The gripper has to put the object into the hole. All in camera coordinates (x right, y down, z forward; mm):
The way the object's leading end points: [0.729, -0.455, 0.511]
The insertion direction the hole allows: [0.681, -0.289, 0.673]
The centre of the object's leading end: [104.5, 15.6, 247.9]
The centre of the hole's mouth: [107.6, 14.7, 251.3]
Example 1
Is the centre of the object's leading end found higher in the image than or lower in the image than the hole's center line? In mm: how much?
Higher, 0.5 mm
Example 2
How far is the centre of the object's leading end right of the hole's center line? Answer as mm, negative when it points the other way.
0.1
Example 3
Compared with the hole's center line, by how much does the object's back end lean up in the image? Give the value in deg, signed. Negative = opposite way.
-13
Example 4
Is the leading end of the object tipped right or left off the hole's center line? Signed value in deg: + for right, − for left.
5
